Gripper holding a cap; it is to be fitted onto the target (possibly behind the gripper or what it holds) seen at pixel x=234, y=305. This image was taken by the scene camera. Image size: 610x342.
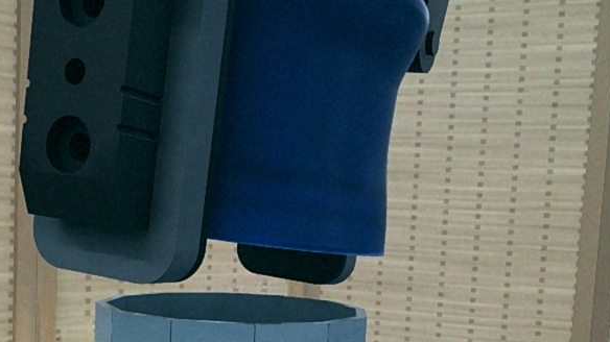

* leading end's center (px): (234, 234)
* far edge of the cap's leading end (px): (235, 228)
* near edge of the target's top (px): (234, 324)
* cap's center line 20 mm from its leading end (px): (250, 104)
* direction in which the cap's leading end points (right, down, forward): [-0.13, 0.98, 0.12]
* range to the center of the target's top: 11.3 cm
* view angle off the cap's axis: 87°
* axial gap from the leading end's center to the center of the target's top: 11 mm
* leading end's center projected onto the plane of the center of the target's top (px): (231, 301)
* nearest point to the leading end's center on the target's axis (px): (237, 234)
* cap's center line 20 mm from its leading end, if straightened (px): (239, 103)
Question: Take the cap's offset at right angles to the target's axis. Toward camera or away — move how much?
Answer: 5 mm toward the camera.
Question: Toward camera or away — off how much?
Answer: 5 mm away from the camera.
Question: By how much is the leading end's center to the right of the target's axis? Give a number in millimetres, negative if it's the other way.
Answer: 0
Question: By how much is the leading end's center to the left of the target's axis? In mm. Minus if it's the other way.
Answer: 0
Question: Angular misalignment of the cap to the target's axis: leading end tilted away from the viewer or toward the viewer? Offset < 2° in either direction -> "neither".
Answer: neither
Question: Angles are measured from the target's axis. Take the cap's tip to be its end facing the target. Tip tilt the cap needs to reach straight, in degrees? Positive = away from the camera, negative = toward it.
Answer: -2°
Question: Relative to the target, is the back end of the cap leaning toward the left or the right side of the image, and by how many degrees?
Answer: Toward the right side, 5 degrees
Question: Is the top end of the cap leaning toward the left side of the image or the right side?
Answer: Right side
